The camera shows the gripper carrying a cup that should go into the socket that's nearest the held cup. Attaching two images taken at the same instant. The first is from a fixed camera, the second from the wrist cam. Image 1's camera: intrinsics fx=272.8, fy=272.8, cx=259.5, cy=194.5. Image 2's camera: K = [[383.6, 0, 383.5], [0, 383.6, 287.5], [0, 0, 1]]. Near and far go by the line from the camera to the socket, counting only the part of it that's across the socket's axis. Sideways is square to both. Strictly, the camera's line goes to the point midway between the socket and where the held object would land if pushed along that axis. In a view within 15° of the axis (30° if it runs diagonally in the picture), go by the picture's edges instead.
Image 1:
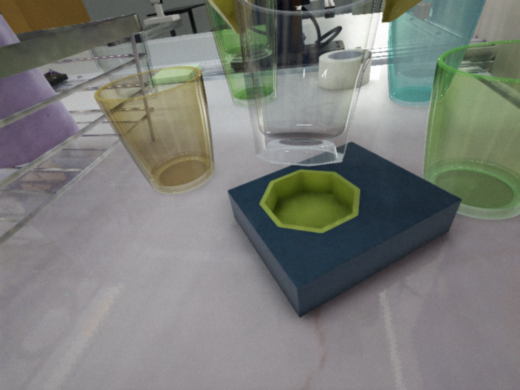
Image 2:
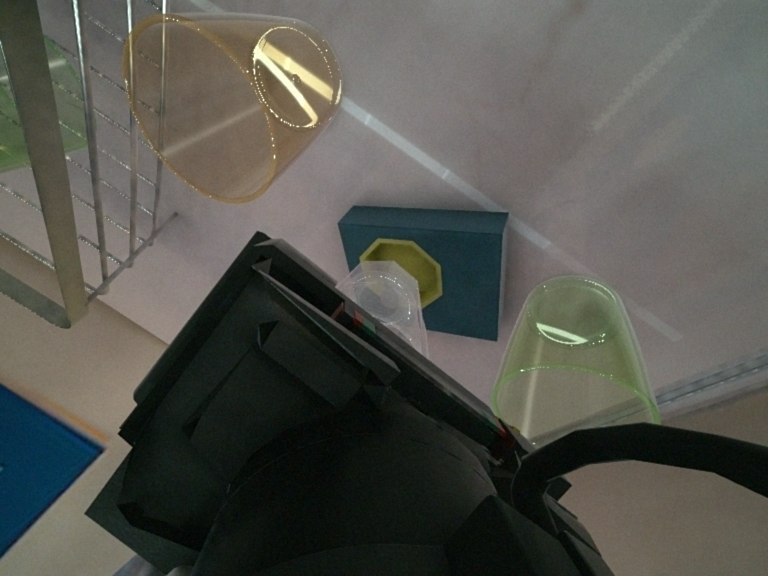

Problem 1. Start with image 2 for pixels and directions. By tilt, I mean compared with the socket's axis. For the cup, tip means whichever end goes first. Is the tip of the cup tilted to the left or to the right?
The tip is tilted to the left.

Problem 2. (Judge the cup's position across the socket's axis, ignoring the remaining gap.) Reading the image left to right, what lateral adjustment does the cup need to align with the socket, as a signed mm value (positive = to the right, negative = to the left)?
+4 mm

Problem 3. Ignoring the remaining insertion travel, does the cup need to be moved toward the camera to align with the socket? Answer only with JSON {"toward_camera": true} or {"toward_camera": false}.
{"toward_camera": false}

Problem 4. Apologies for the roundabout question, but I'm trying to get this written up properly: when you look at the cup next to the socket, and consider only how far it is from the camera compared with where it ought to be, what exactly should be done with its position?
Move it farther from the camera

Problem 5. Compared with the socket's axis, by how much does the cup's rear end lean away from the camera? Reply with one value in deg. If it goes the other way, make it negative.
-19

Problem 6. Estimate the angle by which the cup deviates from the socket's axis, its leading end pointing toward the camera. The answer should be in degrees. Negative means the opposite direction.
-19
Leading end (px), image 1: [300, 155]
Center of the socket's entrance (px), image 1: [309, 196]
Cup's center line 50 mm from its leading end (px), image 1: [305, 49]
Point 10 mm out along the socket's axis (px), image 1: [309, 182]
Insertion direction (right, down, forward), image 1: [0.13, 0.78, 0.61]
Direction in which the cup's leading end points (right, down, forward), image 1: [0.00, 0.94, 0.34]
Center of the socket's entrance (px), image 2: [400, 275]
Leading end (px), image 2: [381, 295]
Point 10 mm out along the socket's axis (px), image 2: [395, 285]
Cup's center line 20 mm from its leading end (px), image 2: [375, 311]
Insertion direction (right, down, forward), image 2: [0.36, -0.61, 0.70]
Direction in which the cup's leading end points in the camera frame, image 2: [0.15, -0.43, 0.89]
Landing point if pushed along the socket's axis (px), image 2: [396, 269]
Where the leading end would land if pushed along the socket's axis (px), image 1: [301, 194]

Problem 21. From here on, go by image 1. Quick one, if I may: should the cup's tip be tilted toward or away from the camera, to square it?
Away

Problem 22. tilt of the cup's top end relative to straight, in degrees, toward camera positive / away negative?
-19°
